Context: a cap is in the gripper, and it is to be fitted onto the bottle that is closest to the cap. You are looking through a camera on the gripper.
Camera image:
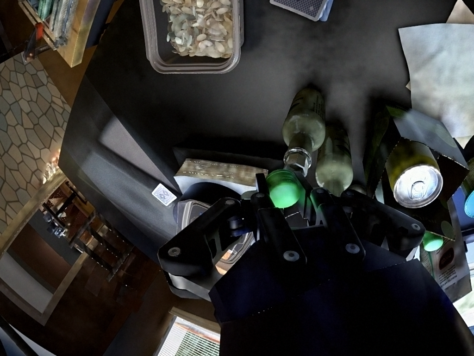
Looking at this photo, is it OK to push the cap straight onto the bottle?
No. Swing the cap's tail end 21° to the left and 6° away from the viewer, pivoting on its leading end. Shift the cap 10 mm to the right and 3 mm away from the viewer. Then slide it straight on.

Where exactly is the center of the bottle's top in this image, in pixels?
(294, 172)

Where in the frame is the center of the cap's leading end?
(280, 181)

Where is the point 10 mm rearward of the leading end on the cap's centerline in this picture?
(282, 190)

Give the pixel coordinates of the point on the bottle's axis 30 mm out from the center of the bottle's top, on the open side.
(288, 198)

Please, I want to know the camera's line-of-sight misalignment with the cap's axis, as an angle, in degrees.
42

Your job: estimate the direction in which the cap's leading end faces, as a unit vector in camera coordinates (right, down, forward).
[-0.01, -0.63, 0.77]

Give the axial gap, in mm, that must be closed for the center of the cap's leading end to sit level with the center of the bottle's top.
18 mm

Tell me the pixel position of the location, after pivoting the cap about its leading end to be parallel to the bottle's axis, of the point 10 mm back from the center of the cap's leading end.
(277, 190)

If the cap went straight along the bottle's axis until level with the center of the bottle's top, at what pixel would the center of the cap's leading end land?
(284, 166)
